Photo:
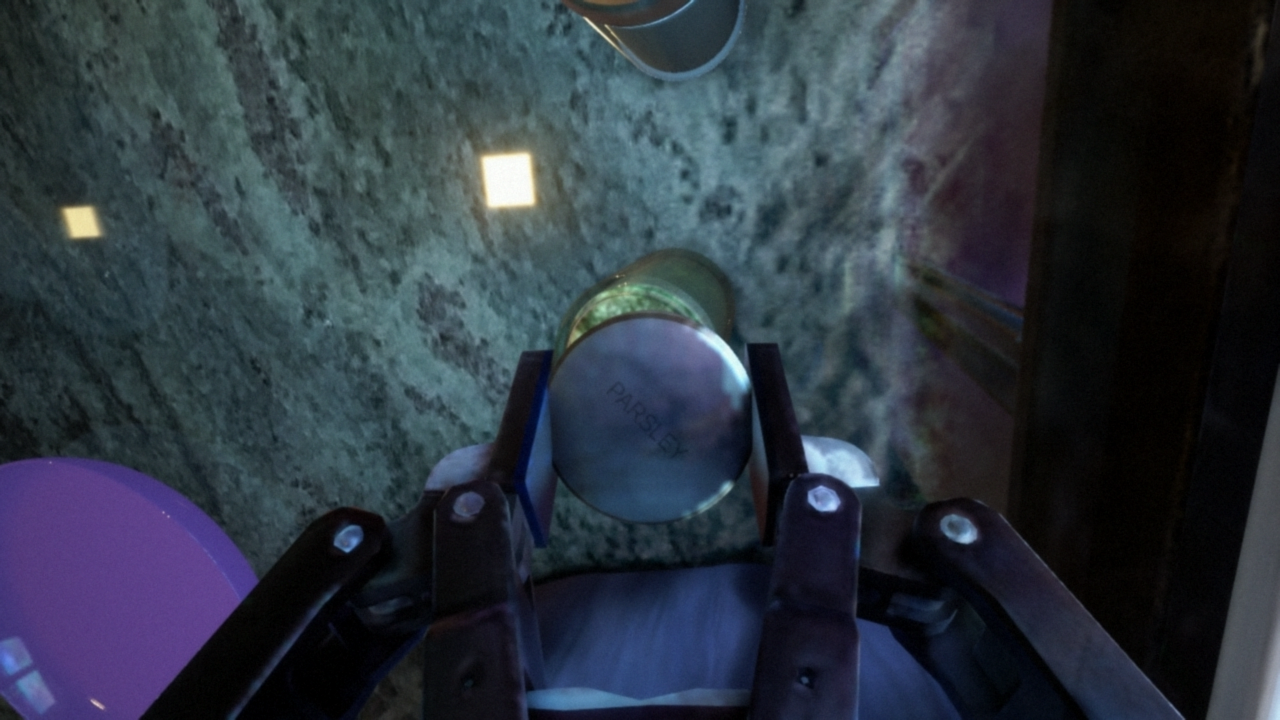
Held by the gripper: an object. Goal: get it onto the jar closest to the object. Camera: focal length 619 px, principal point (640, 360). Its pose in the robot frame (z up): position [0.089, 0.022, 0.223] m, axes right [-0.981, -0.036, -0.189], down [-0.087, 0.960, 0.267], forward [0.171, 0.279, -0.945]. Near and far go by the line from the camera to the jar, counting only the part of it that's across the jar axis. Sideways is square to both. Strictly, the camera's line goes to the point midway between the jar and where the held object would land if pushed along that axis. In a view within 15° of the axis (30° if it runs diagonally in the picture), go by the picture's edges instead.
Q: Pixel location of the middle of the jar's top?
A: (630, 367)
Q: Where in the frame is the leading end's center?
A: (650, 409)
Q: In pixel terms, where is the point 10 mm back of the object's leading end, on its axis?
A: (648, 418)
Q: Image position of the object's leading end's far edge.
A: (600, 492)
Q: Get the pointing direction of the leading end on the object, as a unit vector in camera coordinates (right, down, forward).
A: [0.05, -0.11, 0.99]
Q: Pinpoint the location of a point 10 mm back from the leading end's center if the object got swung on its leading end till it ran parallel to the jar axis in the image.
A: (641, 426)
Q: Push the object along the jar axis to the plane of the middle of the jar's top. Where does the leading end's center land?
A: (659, 391)
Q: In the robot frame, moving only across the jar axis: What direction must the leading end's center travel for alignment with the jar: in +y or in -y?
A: -y
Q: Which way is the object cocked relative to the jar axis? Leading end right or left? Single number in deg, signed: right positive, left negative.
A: -2
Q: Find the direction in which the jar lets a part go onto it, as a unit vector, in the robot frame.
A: [0.00, 0.00, -1.00]
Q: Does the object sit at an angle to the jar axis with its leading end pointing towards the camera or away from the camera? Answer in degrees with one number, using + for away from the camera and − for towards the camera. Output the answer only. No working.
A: 12
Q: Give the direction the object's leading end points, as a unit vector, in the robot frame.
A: [0.13, 0.17, -0.98]
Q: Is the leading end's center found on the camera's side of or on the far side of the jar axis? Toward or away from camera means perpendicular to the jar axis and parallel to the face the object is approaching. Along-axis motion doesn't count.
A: far side
